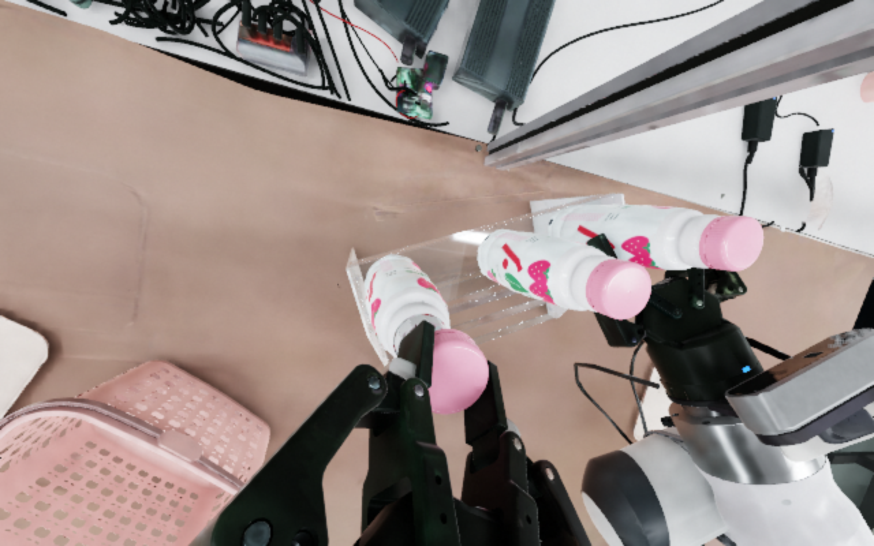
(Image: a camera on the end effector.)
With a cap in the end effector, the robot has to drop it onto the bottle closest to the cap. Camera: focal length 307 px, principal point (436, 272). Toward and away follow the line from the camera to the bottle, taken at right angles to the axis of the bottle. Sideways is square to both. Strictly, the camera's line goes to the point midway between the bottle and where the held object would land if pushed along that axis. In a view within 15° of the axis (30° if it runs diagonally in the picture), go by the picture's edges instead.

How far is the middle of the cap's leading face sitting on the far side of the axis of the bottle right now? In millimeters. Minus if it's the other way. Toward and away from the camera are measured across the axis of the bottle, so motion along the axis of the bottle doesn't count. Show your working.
Leading end at (443, 363), bottle at (425, 349)
Gap along the axis ≈ 17.8 mm
Pushed straight on, it lands at (436, 349)
Its miss has a component of 5.2 px away from the camera
Scale that way ≈ 1.54 px/mm
Offset = 5.2 / 1.54 = 3.4 mm
So: 3.4
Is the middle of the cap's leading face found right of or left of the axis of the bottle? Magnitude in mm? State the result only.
5.2 mm right
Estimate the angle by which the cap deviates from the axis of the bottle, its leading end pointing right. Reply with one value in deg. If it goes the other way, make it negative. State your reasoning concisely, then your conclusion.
Leading end at (443, 363)
10 mm back along its center line: (448, 373)
If it were straight, that would be at (448, 373)
The difference has a component of 0.4 px left
At about 2.0 px/mm, that's 0.4 / 2.0 = 0.2 mm
Its tail end leans asin(0.2 / 10) = 1° that way, so its leading end points right
So: 1
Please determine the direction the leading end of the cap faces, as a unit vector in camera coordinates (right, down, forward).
[-0.23, -0.22, 0.95]
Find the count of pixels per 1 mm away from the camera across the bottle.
1.6
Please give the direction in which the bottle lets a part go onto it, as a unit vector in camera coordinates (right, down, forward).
[-0.23, -0.18, 0.96]
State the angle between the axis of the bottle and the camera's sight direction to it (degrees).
27
